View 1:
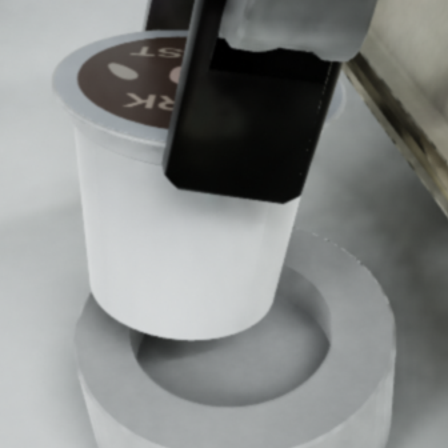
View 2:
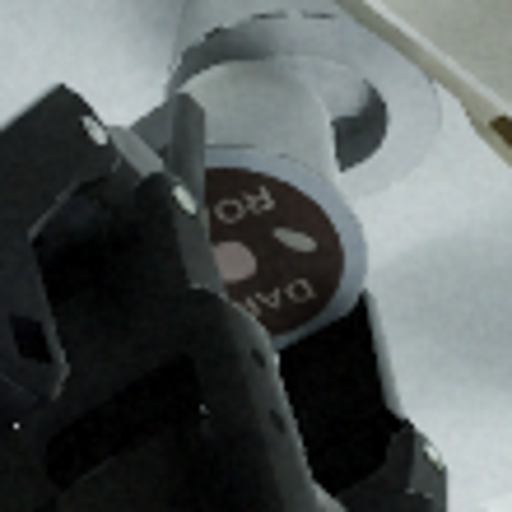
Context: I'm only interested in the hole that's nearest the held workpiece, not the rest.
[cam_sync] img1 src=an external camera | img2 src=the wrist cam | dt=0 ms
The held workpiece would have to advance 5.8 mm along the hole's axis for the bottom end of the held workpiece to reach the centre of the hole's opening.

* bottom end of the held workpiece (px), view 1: (181, 284)
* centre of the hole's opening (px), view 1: (228, 325)
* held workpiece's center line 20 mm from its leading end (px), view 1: (188, 197)
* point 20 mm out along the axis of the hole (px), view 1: (221, 253)
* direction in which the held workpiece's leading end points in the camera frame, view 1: [0.00, 0.85, 0.53]
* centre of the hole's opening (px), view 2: (300, 119)
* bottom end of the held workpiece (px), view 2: (248, 132)
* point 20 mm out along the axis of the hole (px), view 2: (293, 187)
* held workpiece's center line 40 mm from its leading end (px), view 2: (233, 244)
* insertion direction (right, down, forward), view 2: [0.12, -0.77, 0.63]
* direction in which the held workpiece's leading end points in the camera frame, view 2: [0.09, -0.58, 0.81]
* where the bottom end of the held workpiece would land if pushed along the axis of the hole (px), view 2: (251, 114)
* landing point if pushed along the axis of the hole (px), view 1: (183, 303)
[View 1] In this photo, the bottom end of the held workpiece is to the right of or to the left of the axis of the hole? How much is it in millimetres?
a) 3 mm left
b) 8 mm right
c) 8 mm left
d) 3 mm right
c
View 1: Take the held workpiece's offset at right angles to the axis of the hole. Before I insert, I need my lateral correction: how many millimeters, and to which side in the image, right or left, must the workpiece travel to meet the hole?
8 mm, right
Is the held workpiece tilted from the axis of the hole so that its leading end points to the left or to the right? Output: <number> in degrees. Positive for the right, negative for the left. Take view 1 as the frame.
-10
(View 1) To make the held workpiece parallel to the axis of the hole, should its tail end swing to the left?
yes
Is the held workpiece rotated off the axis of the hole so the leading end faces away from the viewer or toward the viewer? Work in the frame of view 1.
toward
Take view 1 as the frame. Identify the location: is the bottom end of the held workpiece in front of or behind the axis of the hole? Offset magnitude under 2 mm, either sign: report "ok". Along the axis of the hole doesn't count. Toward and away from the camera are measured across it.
behind
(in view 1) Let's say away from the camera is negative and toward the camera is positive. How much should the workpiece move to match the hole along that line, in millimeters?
+7 mm
